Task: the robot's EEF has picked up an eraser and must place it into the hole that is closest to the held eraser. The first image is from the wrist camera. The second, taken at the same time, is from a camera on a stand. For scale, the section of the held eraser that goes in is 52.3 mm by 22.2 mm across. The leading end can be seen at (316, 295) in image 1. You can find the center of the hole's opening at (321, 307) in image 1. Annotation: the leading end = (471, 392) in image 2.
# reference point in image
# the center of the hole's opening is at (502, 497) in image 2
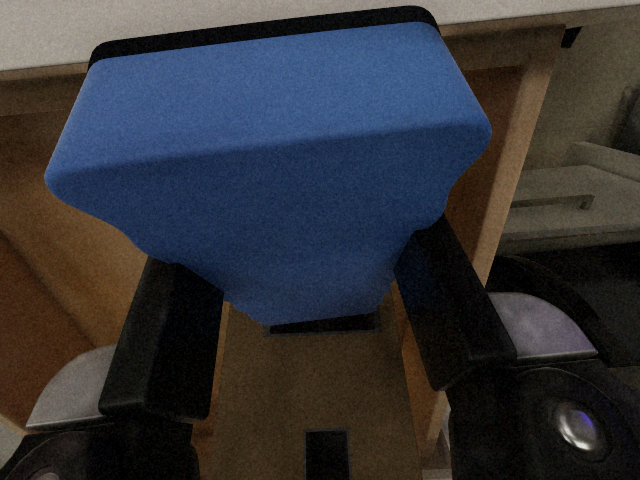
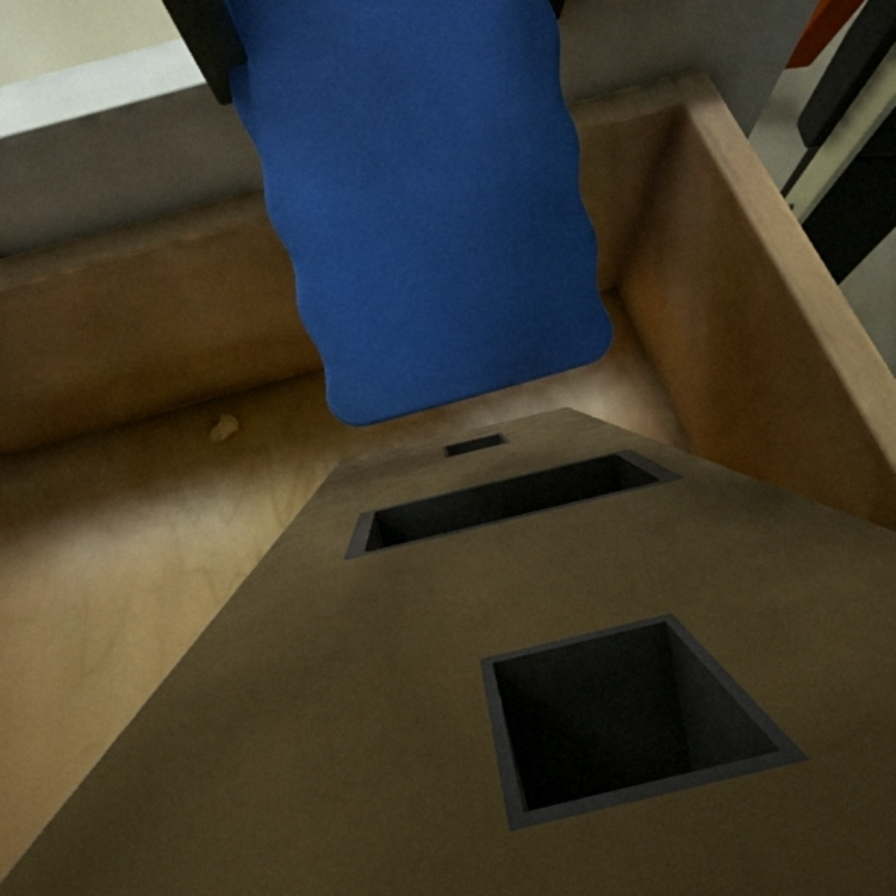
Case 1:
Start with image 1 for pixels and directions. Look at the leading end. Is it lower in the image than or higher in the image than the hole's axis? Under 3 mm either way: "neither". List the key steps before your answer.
Leading end at (316, 295), hole at (321, 307)
Gap along the axis ≈ 22.2 mm
Pushed straight in, it lands at (318, 308)
Its miss has a component of 0.7 px toward the bottom of the picture
Scale that way ≈ 1.85 px/mm
Offset = 0.7 / 1.85 = 0.4 mm
Final answer: neither
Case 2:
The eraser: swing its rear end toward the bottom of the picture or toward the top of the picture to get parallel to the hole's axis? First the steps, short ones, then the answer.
Leading end at (316, 295)
50 mm back along its center line: (306, 254)
If it were straight, that would be at (310, 247)
The difference has a component of 6.7 px toward the bottom of the picture
At about 2.95 px/mm, that's 6.7 / 2.95 = 2.3 mm
Its rear end leans asin(2.3 / 50) = 3° that way, so its leading end points toward the top of the picture
Final answer: up
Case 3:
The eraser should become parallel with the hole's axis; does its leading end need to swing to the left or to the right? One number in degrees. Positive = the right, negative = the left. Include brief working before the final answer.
Leading end at (316, 295)
50 mm back along its center line: (306, 254)
If it were straight, that would be at (310, 247)
The difference has a component of 3.2 px to the left
At about 3.28 px/mm, that's 3.2 / 3.28 = 1.0 mm
Its rear end leans asin(1.0 / 50) = 1° that way, so its leading end points to the right
Final answer: -1
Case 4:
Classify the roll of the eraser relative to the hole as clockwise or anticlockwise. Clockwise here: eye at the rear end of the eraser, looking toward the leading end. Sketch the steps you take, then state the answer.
Across its leading end, its midline runs from (266, 302) to (367, 289)
Matched to the hole, that would run from (266, 298) to (368, 293)
So it's rolled about 4° anticlockwise
Final answer: anticlockwise
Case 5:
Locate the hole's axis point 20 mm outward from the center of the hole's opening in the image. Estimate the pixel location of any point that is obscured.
(320, 296)
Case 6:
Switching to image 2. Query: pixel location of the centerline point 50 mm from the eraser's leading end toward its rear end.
(401, 113)
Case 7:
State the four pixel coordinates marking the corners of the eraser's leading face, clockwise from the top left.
(353, 417), (568, 358), (611, 362), (347, 435)
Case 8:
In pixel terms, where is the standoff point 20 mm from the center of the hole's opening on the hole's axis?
(481, 401)
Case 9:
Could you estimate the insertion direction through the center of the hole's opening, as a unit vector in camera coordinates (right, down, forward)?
[0.23, 0.96, 0.18]
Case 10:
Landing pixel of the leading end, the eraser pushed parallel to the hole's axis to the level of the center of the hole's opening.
(495, 500)
